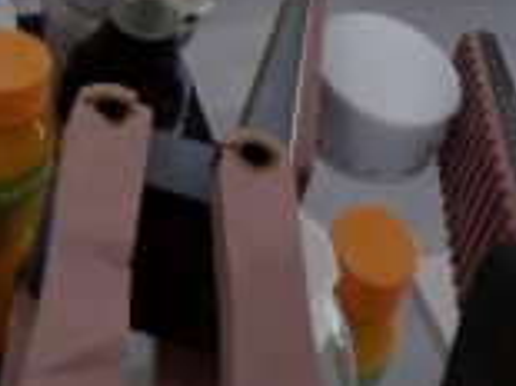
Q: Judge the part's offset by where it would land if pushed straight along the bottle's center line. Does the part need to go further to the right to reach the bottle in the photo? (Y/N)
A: N
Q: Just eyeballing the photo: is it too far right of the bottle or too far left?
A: It's too far right.
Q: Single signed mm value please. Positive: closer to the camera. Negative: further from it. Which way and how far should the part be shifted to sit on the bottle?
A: 7
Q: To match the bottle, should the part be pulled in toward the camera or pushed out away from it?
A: Pulled in
